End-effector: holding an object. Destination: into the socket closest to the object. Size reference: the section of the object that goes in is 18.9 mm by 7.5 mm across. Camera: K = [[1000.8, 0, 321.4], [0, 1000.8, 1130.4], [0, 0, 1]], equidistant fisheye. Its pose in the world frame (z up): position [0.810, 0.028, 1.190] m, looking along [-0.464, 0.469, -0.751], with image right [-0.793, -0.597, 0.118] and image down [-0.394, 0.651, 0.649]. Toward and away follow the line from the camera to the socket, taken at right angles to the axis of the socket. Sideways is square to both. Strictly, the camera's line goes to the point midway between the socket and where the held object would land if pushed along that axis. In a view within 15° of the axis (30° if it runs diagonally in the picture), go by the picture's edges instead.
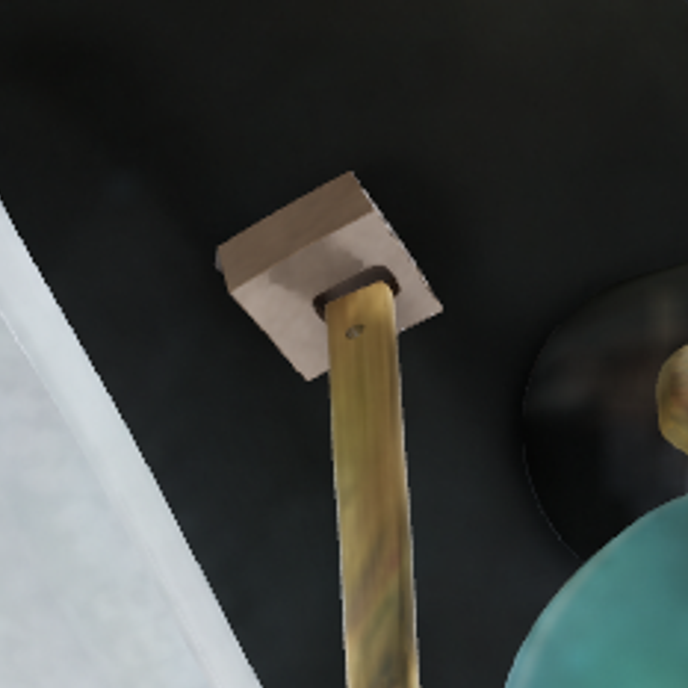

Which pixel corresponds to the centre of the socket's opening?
(356, 296)

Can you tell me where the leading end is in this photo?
(358, 297)

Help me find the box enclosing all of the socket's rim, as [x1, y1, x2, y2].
[312, 265, 399, 326]

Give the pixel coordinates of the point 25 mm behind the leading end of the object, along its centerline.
(362, 350)

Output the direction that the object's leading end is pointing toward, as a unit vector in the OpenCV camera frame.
[-0.01, -1.00, 0.09]

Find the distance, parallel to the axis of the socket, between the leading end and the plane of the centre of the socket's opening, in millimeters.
1.8 mm

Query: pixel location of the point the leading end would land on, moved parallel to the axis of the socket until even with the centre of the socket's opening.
(357, 294)

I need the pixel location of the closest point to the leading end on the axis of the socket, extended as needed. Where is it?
(357, 298)

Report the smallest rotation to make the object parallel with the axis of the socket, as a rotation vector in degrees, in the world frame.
[13, 2, 4]

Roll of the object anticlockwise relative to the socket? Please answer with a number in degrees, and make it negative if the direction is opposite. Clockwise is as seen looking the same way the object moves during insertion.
+0.7

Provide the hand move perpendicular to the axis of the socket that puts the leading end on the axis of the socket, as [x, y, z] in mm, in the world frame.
[-0.1, 0.6, -0.3]

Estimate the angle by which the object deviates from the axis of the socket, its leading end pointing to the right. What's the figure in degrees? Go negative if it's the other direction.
+11.3

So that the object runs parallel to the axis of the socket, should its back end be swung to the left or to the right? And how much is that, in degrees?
11.3 degrees right

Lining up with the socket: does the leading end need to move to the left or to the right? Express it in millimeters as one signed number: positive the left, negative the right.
+0.5

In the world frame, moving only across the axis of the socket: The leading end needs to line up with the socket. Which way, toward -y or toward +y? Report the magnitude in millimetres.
0.6 mm +y

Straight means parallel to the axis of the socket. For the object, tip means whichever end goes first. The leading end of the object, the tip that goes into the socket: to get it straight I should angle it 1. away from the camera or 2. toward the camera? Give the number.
1

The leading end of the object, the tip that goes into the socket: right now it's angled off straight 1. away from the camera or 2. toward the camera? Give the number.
2
